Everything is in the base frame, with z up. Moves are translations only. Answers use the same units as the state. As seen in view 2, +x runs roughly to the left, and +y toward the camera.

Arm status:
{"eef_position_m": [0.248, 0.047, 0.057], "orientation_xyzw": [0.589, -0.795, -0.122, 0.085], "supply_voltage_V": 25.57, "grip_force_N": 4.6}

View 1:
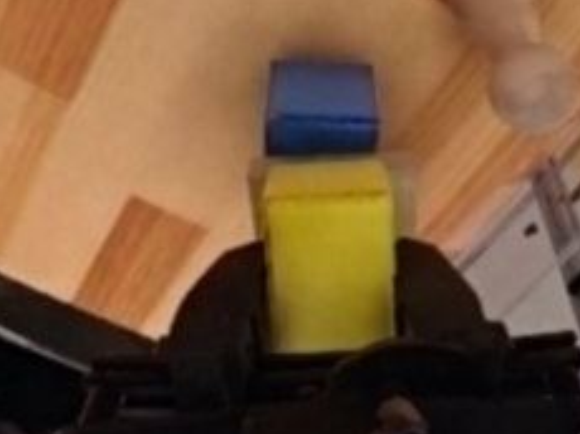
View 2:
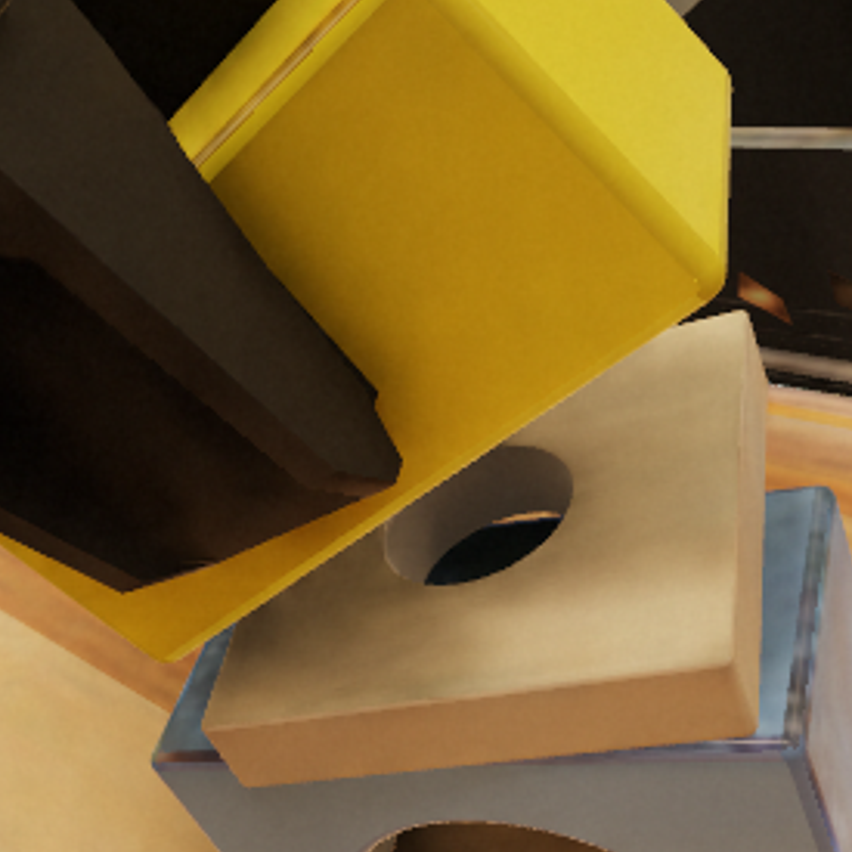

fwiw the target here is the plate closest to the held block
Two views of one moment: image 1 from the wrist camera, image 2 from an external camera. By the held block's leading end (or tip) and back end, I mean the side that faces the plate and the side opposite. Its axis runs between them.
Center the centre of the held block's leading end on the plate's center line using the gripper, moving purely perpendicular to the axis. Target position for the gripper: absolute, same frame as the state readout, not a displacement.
[0.248, 0.046, 0.057]
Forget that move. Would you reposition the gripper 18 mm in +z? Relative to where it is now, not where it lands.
[0.000, 0.000, 0.018]
